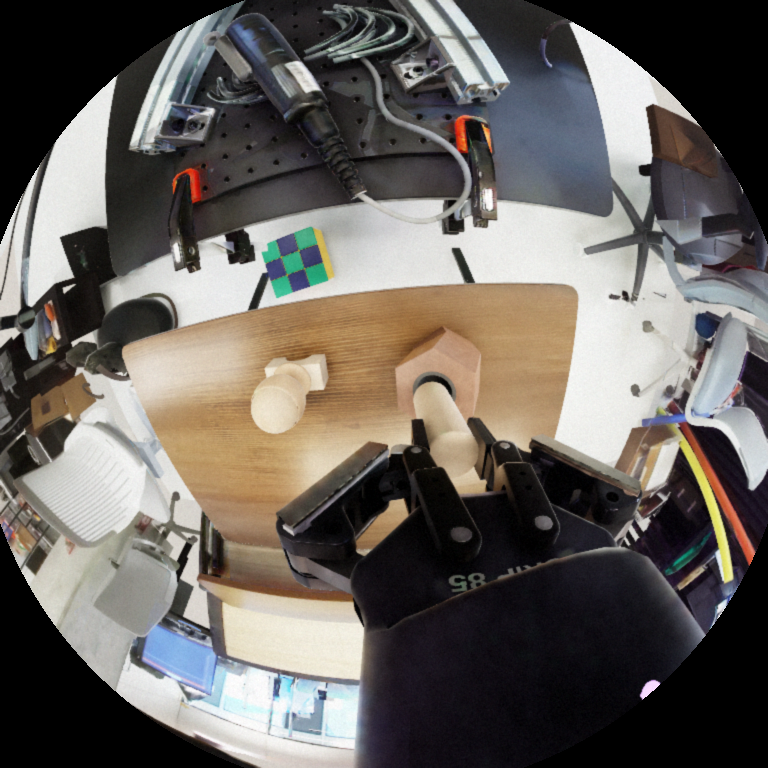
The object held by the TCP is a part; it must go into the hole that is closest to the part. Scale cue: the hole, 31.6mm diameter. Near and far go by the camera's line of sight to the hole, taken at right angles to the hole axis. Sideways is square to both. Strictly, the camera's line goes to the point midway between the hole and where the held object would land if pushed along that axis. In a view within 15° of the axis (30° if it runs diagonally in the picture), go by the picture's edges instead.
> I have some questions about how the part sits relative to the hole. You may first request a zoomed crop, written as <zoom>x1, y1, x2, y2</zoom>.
<zoom>320, 350, 470, 500</zoom>
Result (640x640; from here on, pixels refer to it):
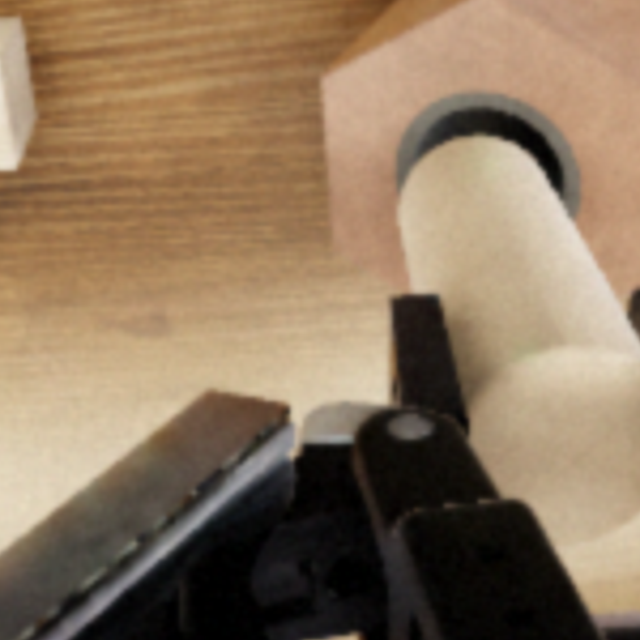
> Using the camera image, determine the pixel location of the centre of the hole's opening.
(486, 181)
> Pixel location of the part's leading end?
(474, 208)
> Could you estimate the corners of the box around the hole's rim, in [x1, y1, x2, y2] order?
[410, 107, 564, 252]
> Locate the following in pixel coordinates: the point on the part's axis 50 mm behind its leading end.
(516, 318)
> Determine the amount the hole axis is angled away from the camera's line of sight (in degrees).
29°
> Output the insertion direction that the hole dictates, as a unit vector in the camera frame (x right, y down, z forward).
[0.39, -0.39, 0.83]
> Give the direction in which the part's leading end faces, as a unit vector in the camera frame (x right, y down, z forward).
[0.03, -0.29, 0.96]
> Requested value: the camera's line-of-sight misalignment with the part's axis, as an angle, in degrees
21°
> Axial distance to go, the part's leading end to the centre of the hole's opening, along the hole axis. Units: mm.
10.6 mm
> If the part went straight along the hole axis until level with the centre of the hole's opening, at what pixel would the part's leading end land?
(487, 184)
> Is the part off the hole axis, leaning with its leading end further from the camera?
Yes
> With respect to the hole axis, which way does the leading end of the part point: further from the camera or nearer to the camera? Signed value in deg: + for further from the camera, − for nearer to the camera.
16
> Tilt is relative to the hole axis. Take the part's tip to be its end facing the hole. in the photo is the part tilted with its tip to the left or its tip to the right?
left
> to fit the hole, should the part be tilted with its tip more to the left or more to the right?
right
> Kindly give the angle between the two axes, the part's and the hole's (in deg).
23°
